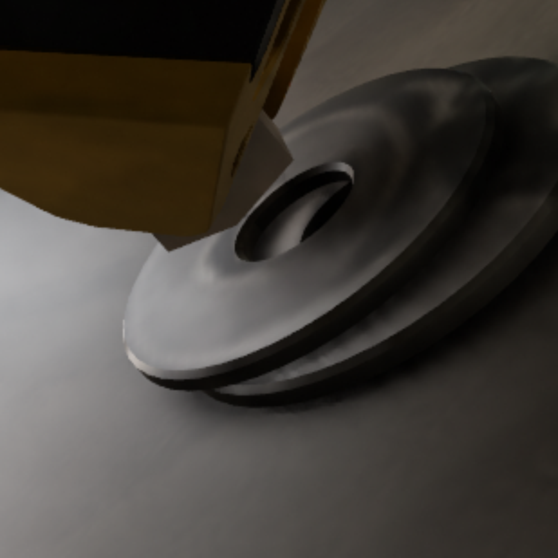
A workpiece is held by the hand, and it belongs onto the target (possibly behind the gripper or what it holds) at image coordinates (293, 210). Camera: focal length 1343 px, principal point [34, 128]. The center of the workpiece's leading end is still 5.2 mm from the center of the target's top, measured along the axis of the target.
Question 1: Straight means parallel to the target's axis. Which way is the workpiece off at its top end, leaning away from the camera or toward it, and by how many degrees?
Toward the camera, 2°
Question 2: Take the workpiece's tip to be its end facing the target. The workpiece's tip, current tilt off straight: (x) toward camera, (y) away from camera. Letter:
y
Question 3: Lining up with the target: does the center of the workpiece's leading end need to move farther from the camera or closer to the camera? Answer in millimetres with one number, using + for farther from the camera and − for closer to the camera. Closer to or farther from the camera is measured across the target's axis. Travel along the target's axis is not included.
-2.8
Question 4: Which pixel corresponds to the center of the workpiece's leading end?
[224, 189]
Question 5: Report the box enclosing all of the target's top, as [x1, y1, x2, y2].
[118, 64, 492, 375]
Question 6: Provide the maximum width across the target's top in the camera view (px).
449 px
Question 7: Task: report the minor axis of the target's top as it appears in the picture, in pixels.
182 px
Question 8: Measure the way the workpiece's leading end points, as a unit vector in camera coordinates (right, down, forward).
[0.64, 0.72, 0.26]
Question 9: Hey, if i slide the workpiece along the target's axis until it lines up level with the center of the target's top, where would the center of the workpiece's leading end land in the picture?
[255, 226]
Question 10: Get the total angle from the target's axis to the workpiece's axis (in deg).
2°
